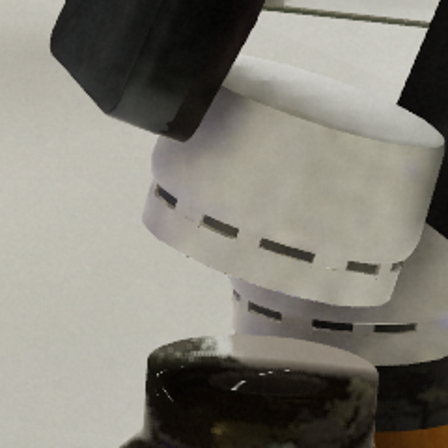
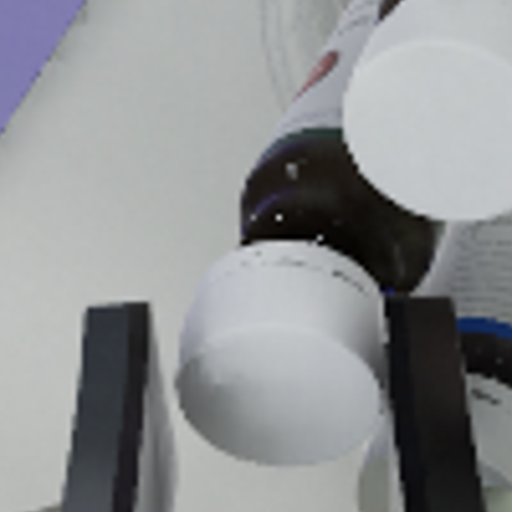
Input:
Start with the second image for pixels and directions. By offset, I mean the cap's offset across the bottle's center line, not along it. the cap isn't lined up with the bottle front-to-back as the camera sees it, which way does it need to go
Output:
back, away from the camera
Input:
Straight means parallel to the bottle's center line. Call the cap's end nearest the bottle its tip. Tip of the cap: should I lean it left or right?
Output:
Right.
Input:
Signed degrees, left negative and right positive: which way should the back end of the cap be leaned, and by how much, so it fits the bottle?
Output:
-14°
